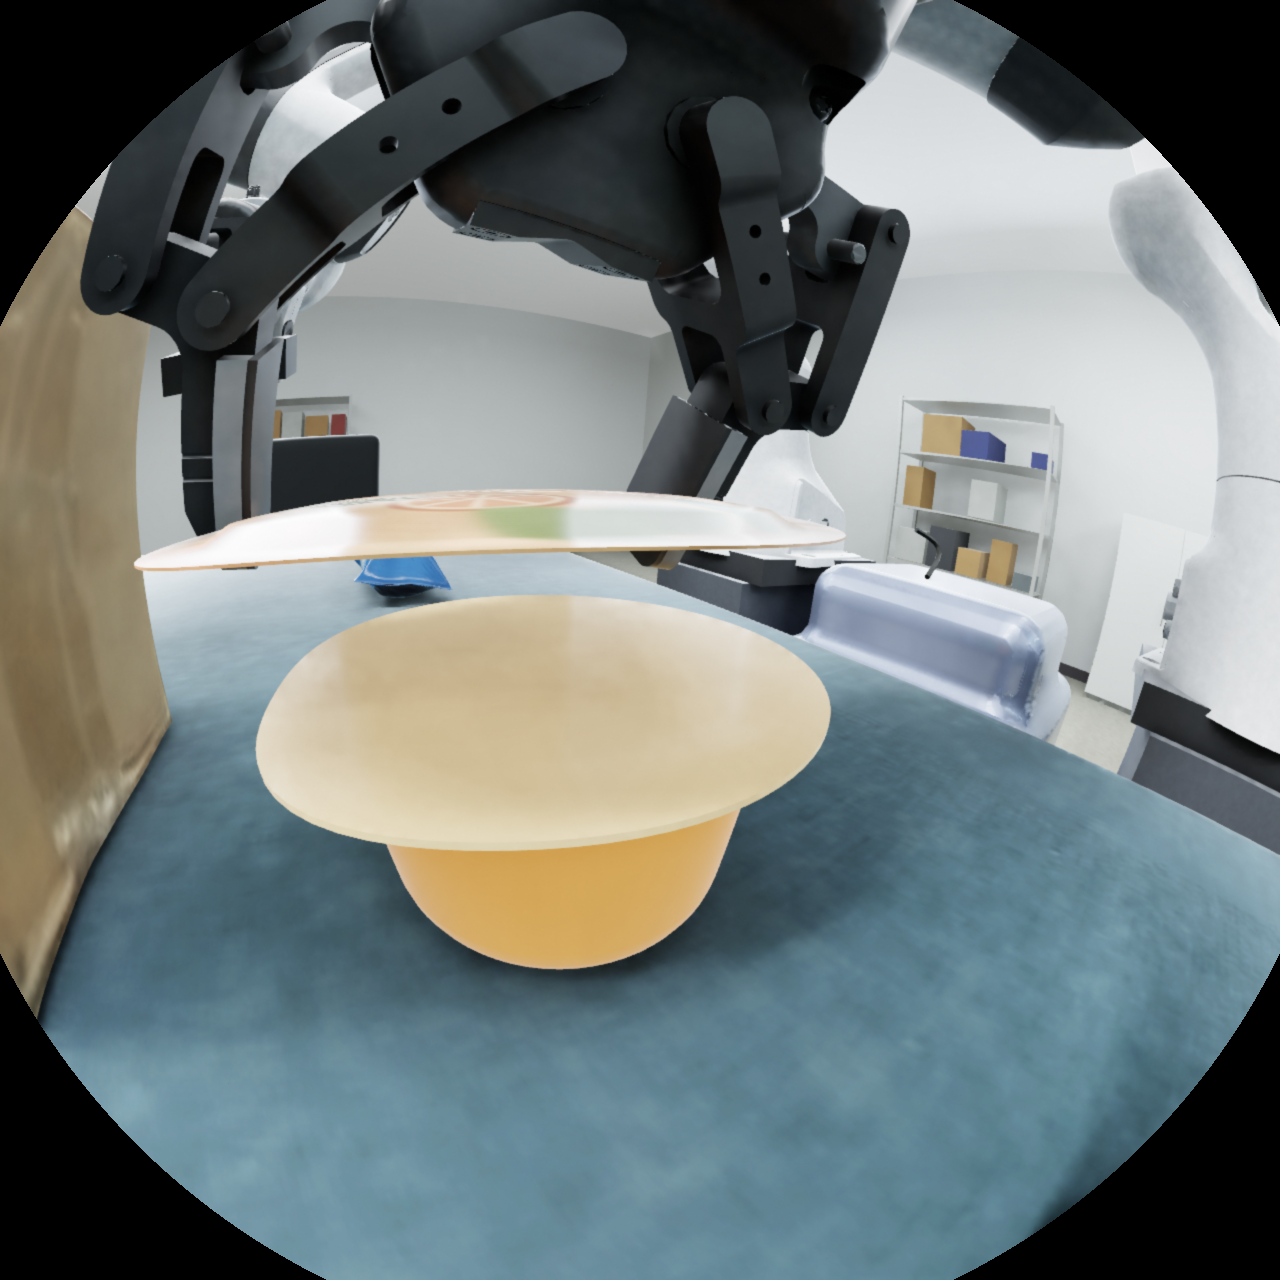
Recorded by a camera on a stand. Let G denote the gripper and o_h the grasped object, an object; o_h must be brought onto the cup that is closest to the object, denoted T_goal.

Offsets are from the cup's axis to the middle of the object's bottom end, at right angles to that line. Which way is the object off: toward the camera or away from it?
Toward the camera, 5.2 mm.

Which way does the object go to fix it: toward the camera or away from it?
Away from the camera, 5.2 mm.

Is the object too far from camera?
No

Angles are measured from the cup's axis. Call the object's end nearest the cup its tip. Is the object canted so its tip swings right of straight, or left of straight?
Right

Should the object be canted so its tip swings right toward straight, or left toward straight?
Left

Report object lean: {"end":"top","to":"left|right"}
{"end":"top","to":"left"}

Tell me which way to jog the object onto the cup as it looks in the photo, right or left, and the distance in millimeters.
Right, 7.3 millimeters
